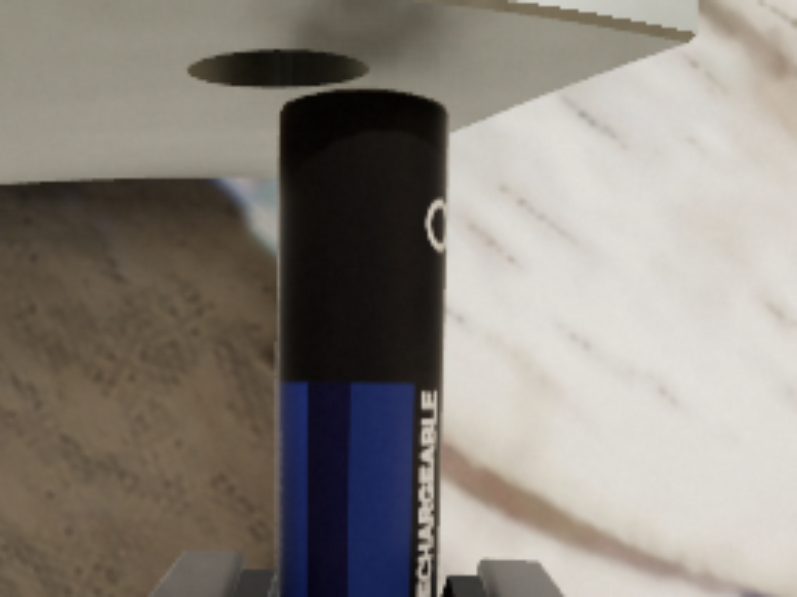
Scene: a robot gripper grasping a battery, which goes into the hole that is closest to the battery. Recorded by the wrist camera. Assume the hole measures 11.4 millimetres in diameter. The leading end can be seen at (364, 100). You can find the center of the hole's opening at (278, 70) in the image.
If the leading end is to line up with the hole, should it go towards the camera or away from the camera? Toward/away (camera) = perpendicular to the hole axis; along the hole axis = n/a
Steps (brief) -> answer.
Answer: Leading end at (364, 100), hole at (278, 70)
Gap along the axis ≈ 2.7 mm
Pushed straight in, it lands at (365, 59)
Its miss has a component of 10.4 px towards the camera
Scale that way ≈ 3.46 px/mm
Offset = 10.4 / 3.46 = 3.0 mm
Final answer: away
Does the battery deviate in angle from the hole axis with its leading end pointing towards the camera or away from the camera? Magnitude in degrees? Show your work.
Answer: If it were straight, the battery would be seen about 78° from end-on
It's seen about 78° from end-on
Its tail end leans 78 - 78 = 0°
Final answer: 0°
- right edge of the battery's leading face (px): (449, 103)
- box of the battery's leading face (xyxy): [279, 82, 449, 116]
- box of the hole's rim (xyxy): [187, 49, 368, 87]
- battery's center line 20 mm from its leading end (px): (359, 411)
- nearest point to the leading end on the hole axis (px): (277, 109)
